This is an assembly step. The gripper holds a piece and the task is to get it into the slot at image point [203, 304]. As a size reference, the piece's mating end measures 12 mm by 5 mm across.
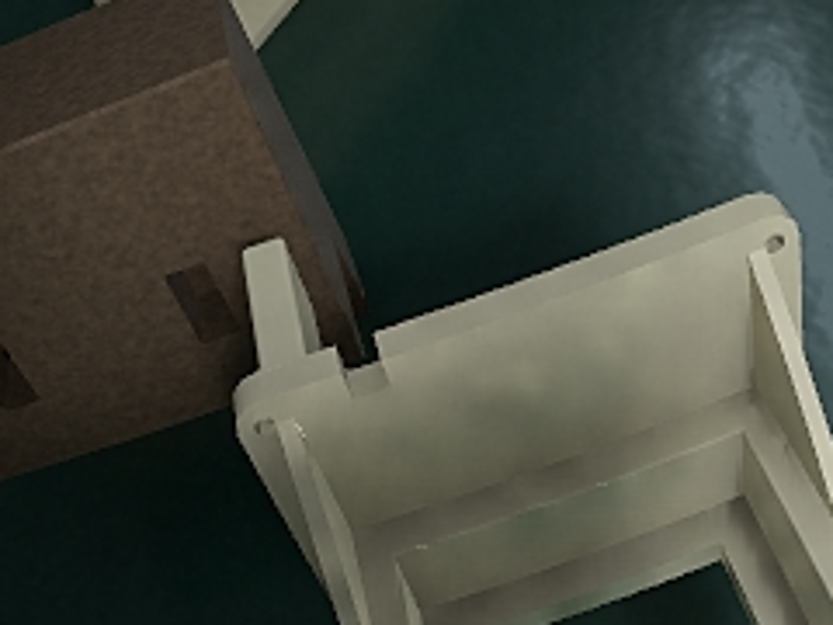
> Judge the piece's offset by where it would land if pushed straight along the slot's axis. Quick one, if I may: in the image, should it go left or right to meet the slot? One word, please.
left

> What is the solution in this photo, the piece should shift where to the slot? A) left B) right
A

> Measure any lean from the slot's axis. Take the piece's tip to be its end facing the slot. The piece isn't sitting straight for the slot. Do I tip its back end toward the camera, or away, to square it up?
Toward

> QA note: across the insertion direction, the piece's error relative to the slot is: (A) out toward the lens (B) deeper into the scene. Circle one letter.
A

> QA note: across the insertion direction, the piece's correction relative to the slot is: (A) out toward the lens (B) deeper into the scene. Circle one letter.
B
